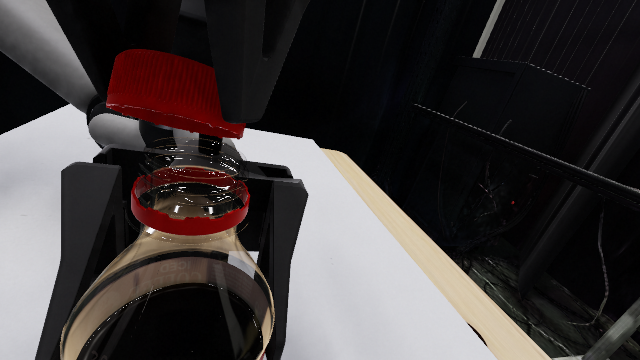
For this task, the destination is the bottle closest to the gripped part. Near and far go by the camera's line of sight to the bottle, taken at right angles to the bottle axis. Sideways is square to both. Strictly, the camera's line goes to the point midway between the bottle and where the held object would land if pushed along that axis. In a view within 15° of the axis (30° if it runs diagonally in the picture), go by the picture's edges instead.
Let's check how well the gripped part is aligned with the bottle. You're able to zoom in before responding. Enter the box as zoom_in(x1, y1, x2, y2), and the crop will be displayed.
zoom_in(50, 0, 310, 260)
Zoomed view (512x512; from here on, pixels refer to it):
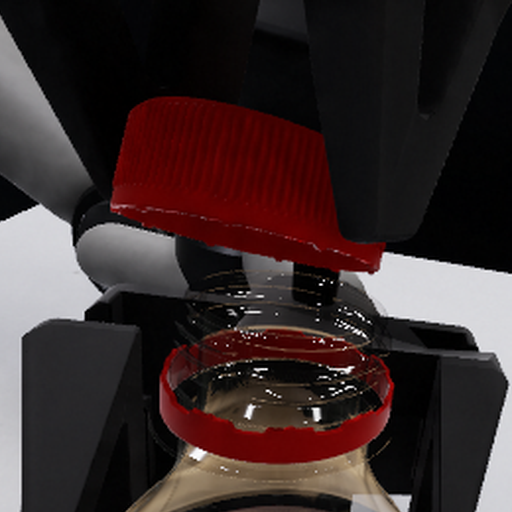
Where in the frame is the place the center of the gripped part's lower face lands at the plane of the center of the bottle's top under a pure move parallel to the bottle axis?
(254, 298)
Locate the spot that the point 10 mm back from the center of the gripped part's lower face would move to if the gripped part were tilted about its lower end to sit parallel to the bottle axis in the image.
(263, 166)
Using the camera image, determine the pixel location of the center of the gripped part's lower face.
(257, 247)
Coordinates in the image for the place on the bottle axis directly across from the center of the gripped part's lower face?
(298, 252)
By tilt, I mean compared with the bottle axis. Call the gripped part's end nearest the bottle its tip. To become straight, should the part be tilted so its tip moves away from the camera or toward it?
It should be tilted so its tip moves away from the camera.
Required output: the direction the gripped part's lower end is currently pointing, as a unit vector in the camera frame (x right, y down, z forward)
[-0.18, 0.98, -0.01]
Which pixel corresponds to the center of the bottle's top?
(293, 300)
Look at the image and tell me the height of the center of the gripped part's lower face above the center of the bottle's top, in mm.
6.9
